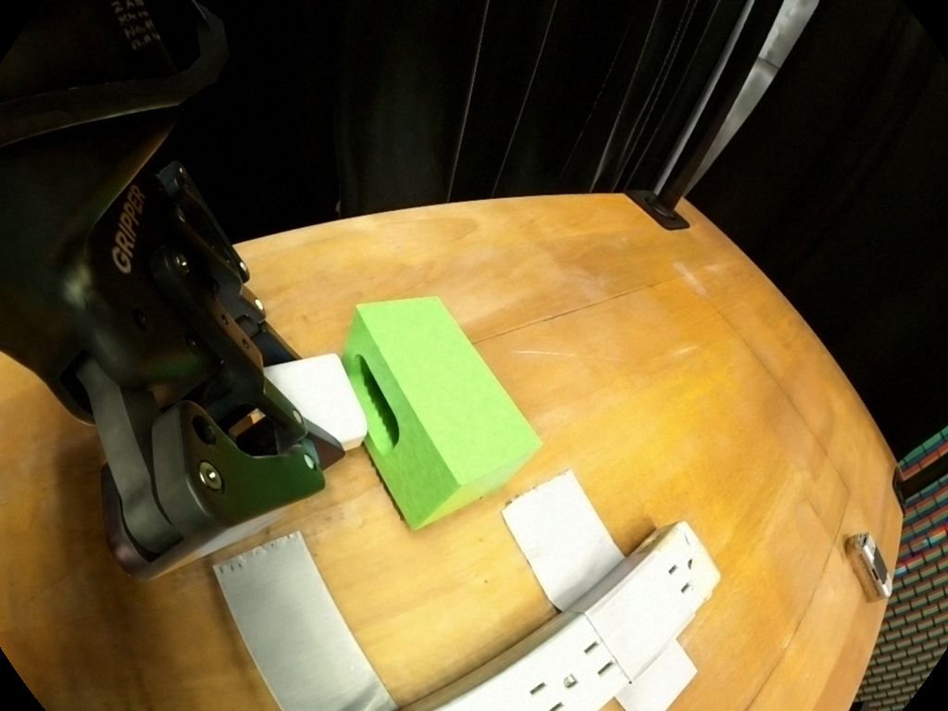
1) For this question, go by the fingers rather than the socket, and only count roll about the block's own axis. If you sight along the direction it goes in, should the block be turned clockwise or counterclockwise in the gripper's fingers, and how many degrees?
Counterclockwise, 9 degrees
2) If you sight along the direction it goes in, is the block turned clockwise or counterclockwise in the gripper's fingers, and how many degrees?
Clockwise, 9 degrees
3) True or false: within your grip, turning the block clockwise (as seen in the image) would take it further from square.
True
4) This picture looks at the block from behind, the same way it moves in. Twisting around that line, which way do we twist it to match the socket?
Counterclockwise.
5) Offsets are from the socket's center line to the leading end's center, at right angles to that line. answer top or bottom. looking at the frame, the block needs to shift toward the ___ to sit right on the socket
bottom
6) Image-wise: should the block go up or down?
Down
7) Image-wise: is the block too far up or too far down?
Too far up
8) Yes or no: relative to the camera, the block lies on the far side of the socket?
Yes
